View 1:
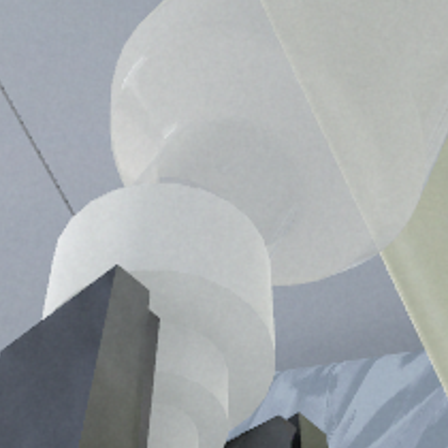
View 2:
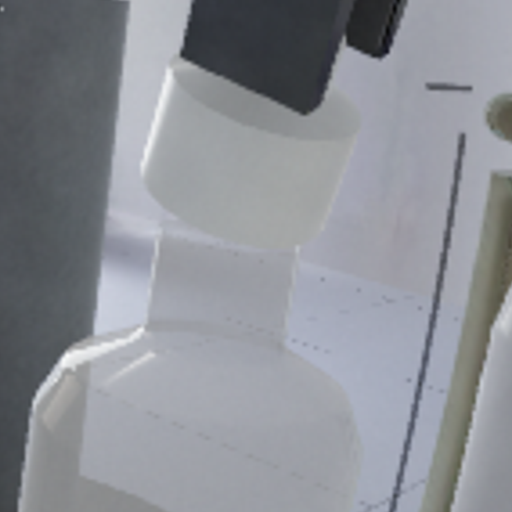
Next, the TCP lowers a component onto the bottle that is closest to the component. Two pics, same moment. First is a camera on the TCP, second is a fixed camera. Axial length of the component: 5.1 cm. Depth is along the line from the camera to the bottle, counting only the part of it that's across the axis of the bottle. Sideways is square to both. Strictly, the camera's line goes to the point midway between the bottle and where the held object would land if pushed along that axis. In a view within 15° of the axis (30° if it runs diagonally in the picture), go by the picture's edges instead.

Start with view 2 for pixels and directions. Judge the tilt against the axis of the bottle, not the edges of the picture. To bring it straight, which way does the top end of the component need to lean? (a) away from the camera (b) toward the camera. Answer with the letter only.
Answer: a
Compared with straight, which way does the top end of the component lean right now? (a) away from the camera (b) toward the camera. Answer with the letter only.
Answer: b
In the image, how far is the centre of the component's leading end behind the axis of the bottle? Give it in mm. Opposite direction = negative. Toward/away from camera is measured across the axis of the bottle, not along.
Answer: 0.6
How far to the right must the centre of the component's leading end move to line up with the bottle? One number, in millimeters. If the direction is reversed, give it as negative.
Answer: 0.3
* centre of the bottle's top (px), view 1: (227, 186)
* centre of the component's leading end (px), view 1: (162, 269)
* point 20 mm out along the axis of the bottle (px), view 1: (162, 277)
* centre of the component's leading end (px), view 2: (233, 195)
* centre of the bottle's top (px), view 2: (214, 335)
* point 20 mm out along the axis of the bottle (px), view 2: (237, 185)
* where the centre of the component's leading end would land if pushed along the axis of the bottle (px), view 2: (212, 333)
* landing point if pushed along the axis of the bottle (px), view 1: (222, 185)
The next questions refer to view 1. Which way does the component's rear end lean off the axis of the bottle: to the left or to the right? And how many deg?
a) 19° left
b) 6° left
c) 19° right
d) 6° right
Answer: c
